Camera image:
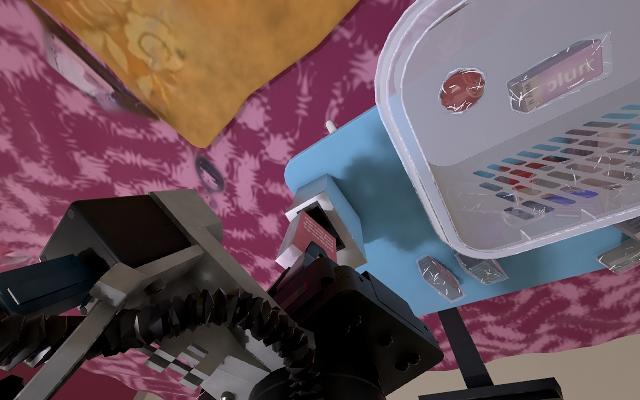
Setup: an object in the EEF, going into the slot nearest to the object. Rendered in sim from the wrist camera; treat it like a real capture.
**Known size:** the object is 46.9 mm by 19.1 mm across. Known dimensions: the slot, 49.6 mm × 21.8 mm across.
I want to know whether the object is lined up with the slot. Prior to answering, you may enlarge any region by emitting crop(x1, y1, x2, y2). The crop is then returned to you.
crop(270, 160, 370, 260)
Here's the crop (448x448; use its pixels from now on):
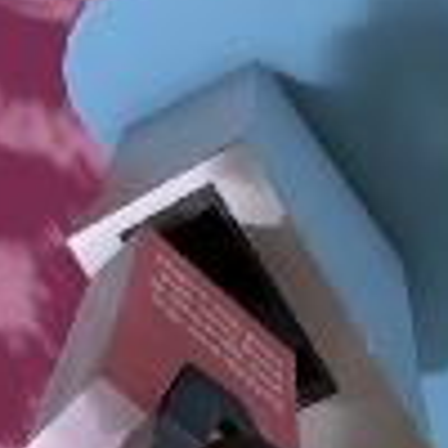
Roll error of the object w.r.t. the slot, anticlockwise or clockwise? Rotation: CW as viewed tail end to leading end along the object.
Anticlockwise
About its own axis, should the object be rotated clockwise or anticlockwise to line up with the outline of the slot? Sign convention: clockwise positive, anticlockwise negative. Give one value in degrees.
+15
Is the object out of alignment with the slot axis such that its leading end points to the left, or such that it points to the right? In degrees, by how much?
Left, 4°
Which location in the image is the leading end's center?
[193, 316]
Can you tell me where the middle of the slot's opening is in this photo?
[229, 313]
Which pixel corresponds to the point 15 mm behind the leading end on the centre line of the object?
[188, 347]
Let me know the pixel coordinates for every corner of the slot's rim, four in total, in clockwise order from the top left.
[137, 248], [215, 204], [321, 377], [243, 416]
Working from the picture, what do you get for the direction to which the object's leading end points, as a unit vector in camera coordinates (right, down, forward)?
[0.03, -0.31, 0.95]
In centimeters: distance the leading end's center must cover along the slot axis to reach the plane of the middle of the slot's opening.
Unclear at this size: about 0.00 to 1.70 cm. A closer look would help.
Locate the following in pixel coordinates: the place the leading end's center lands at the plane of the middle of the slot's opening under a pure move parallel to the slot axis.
[197, 303]
